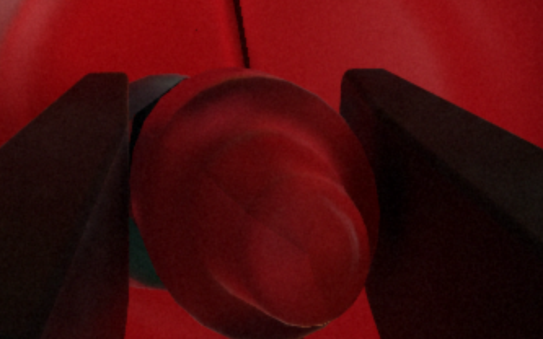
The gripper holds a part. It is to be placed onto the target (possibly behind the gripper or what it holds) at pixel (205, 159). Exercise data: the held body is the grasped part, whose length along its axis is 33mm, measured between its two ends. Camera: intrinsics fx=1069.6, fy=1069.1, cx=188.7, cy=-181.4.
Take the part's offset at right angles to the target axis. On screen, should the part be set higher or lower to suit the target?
higher
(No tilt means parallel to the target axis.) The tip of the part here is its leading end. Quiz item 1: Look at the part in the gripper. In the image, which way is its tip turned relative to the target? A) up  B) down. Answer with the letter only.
A
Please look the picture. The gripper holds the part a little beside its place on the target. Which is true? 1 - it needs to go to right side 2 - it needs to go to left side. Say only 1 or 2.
2
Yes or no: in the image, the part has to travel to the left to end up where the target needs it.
Yes
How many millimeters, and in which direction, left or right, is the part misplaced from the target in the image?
2 mm, right
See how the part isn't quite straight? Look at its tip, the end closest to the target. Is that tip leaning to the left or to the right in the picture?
Right
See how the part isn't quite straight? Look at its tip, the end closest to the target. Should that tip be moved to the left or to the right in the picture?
Left
